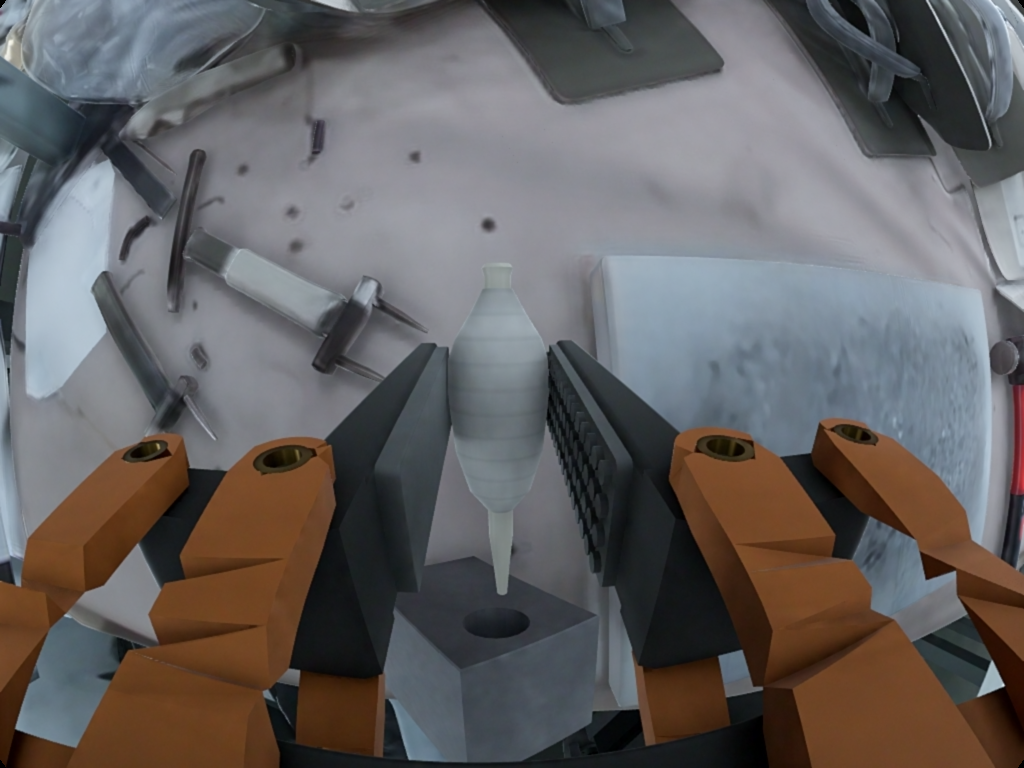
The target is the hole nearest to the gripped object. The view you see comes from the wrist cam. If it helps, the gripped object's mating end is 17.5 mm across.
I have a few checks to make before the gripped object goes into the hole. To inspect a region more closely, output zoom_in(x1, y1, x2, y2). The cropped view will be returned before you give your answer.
zoom_in(290, 370, 650, 730)
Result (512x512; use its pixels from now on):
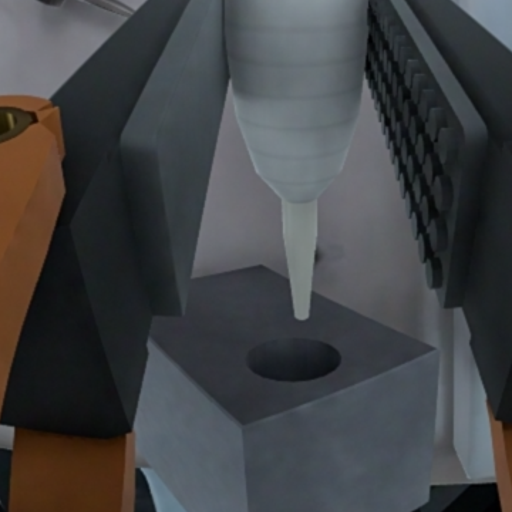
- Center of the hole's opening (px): (293, 358)
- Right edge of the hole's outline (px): (341, 357)
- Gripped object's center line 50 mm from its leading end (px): (297, 81)
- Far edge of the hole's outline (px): (293, 337)
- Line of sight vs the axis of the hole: 61°
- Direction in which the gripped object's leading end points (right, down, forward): [0.01, 0.99, 0.17]
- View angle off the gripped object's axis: 53°
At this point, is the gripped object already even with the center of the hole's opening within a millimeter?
No
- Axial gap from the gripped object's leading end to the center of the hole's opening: 10.3 mm
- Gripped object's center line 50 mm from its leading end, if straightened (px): (298, 72)
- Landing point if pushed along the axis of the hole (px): (302, 358)
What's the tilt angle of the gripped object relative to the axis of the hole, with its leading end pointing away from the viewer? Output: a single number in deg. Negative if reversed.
12
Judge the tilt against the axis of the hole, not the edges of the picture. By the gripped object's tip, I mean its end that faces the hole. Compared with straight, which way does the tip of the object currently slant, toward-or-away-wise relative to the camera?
Away from the camera
